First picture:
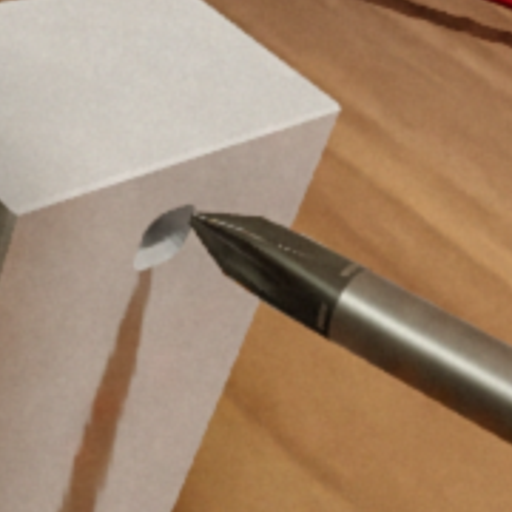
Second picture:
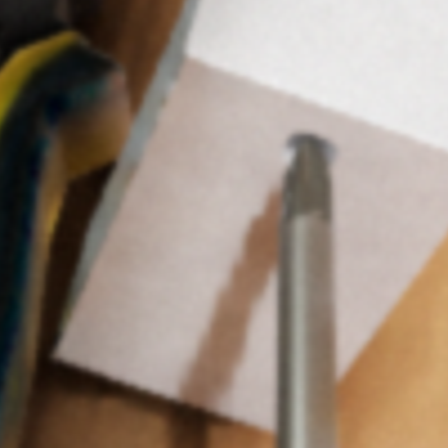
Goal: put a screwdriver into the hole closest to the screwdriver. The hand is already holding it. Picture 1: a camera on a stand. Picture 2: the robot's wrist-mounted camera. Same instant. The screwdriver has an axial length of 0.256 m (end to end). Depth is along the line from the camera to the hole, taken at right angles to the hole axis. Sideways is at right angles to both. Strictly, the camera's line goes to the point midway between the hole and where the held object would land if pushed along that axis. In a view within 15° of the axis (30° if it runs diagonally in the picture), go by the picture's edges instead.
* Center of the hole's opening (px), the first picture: [165, 237]
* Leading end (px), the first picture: [193, 217]
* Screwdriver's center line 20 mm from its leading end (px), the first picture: [409, 338]
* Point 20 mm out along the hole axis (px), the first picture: [340, 396]
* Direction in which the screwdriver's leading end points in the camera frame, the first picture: [-0.81, -0.37, 0.46]
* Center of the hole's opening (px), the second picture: [309, 152]
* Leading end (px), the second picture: [306, 141]
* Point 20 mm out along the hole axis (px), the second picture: [281, 289]
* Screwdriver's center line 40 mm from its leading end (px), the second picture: [305, 419]
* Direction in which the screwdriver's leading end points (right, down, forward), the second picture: [0.04, -0.71, 0.71]
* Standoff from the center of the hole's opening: 3.1 mm
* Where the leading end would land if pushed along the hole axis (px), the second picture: [311, 122]
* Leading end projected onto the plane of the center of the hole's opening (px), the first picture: [167, 195]
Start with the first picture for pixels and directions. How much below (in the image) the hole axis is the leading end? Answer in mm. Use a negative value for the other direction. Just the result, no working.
-2.6
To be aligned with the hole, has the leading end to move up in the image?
No
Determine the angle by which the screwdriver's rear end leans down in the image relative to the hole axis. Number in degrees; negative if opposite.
-11
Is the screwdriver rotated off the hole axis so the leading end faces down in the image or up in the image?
Down
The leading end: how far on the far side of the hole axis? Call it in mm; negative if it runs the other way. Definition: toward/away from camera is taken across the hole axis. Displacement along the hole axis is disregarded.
-4.5
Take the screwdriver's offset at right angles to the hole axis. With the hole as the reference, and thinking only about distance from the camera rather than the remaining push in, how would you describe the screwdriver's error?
Closer to the camera than the target
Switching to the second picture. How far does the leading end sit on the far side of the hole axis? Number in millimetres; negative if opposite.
-5.2
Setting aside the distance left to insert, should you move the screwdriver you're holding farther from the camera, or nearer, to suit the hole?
Farther
